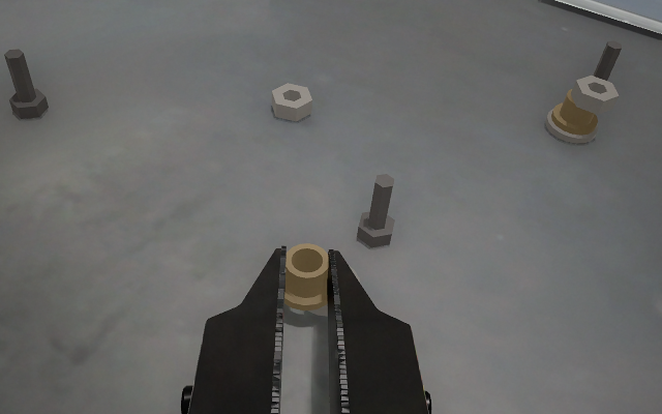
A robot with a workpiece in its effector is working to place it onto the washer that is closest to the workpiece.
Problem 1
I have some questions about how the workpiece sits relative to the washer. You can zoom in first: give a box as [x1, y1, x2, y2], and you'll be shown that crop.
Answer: [230, 214, 430, 414]
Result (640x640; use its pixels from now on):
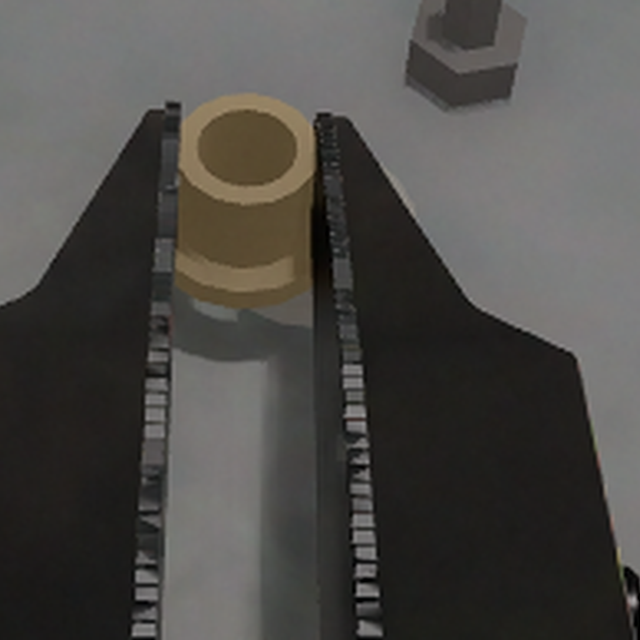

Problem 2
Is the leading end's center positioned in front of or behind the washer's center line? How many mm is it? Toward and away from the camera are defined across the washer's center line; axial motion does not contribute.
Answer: in front, 4 mm

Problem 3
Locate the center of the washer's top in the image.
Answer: (311, 222)

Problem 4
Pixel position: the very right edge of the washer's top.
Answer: (418, 233)

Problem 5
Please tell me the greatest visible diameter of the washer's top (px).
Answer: 214 px

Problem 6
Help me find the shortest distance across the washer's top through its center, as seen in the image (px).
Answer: 170 px

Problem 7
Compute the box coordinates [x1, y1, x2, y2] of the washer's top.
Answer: [204, 139, 417, 310]

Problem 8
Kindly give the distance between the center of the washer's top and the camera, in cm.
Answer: 15.8 cm

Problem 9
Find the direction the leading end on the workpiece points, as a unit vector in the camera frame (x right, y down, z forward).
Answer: [-0.06, 0.71, 0.70]

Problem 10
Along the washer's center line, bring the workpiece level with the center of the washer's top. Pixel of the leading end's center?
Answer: (240, 259)
